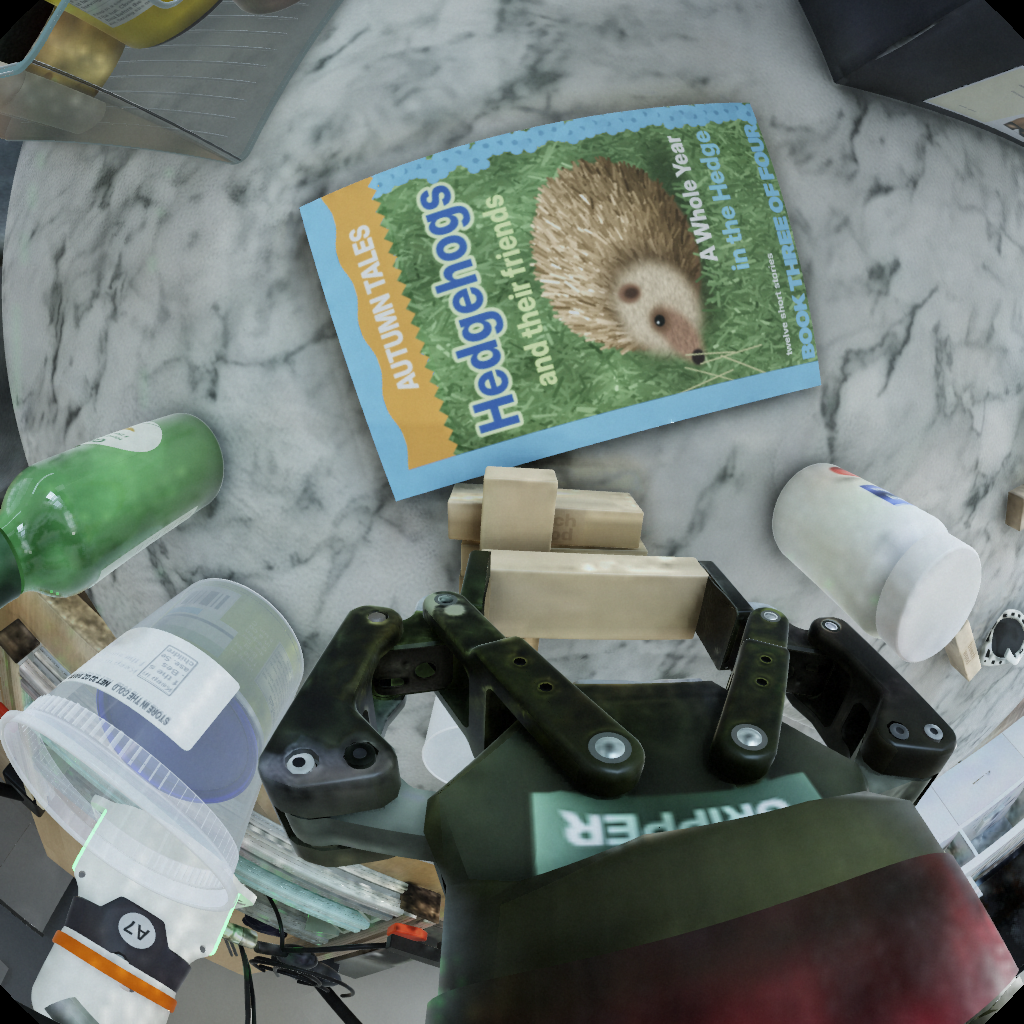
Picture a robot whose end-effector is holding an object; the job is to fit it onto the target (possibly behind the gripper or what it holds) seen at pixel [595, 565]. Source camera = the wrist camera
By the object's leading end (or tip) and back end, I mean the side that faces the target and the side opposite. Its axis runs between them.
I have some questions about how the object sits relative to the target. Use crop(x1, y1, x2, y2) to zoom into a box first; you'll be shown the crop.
crop(430, 410, 760, 740)
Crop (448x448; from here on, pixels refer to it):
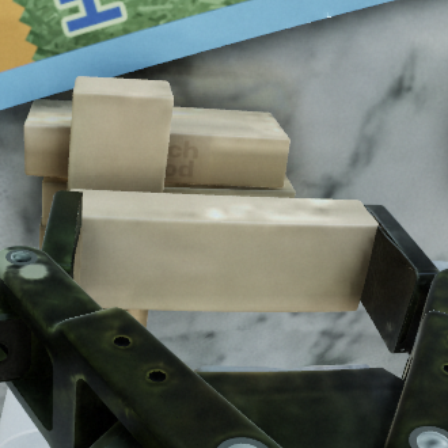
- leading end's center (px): (214, 239)
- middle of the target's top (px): (225, 211)
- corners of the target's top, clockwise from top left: (155, 186), (297, 190), (289, 235), (152, 232)
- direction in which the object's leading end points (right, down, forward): [0.01, -0.33, 0.94]
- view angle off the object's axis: 29.5 degrees
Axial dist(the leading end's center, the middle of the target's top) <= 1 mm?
no
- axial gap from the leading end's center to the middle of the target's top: 23.3 mm
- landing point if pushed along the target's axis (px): (203, 199)
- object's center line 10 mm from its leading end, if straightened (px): (220, 258)
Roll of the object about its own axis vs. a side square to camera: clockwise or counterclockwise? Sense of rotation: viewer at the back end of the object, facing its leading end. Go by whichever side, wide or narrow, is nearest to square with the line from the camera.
clockwise
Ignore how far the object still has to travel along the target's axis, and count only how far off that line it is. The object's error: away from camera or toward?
Toward the camera.
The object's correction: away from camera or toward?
Away from the camera.
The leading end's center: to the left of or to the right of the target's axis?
left
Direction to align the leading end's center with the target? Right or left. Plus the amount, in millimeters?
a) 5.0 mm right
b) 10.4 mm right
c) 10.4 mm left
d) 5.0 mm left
a
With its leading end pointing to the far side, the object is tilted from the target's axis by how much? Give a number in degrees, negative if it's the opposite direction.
1.0
